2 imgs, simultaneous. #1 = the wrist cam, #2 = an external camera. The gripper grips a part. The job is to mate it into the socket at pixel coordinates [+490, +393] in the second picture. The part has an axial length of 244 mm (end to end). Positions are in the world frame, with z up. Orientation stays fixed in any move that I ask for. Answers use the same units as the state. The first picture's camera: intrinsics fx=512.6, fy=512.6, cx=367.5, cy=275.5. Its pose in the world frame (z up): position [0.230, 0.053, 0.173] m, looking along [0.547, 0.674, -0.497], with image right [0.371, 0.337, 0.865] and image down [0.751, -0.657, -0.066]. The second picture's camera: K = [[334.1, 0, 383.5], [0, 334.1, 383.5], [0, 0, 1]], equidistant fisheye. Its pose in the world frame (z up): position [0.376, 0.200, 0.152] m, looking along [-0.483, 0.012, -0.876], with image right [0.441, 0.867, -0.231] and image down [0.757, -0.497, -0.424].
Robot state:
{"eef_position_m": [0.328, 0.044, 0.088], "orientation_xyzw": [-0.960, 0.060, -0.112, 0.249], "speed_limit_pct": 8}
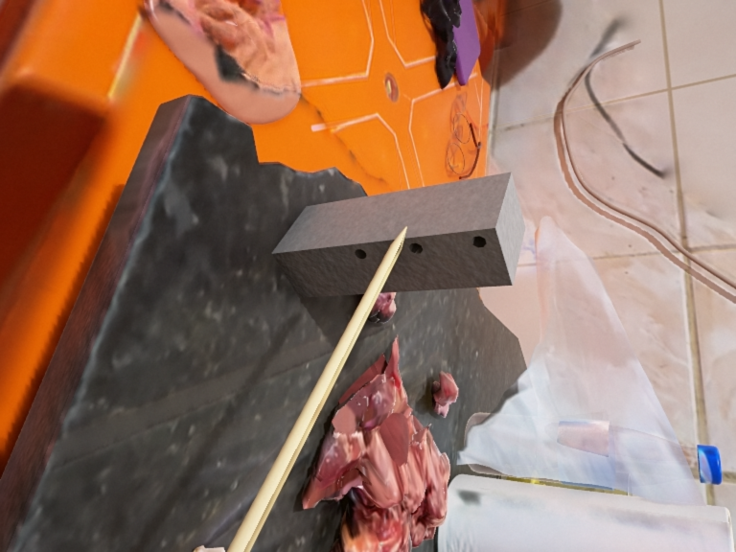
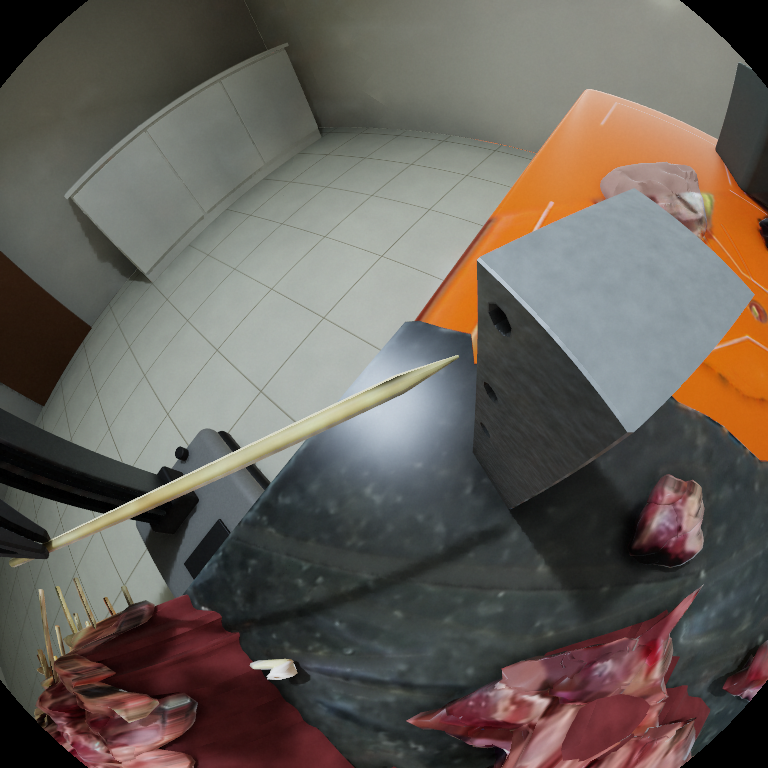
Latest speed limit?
8%

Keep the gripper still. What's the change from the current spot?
[0.000, 0.000, 0.000]
